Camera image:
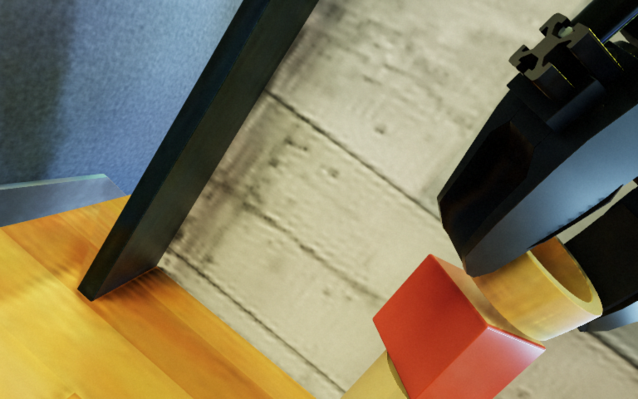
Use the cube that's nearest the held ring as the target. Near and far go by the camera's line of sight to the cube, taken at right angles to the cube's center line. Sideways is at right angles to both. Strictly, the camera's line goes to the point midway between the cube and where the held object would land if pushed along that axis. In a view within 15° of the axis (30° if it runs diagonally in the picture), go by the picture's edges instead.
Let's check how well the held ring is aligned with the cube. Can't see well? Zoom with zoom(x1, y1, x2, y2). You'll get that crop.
zoom(390, 169, 620, 399)
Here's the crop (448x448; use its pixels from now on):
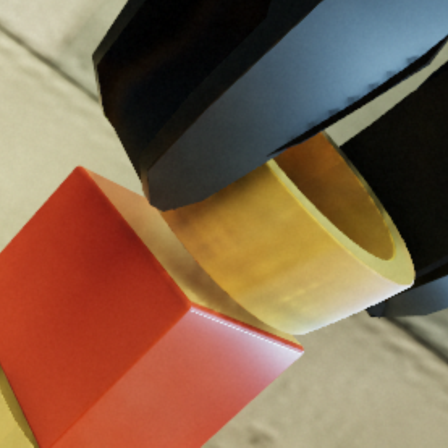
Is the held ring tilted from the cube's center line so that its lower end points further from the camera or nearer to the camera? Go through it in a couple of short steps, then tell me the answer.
If it were straight, the held ring would be seen about 81° from end-on
It's seen about 71° from end-on
Its top leans 81 - 71 = 10° nearer to the camera, so its lower end points further from the camera
Answer: further
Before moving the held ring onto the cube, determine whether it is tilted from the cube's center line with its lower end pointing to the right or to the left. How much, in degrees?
13° left
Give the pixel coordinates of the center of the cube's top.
(187, 252)
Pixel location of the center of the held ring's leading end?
(214, 202)
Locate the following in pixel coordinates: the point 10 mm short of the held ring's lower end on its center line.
(273, 167)
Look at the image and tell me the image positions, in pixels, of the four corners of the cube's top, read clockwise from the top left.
(76, 161), (184, 215), (310, 352), (191, 304)
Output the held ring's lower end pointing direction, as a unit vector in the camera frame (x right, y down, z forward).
[-0.59, 0.61, 0.53]
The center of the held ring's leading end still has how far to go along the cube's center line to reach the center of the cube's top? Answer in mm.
8.3 mm
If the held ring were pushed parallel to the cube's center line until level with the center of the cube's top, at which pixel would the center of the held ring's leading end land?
(177, 240)
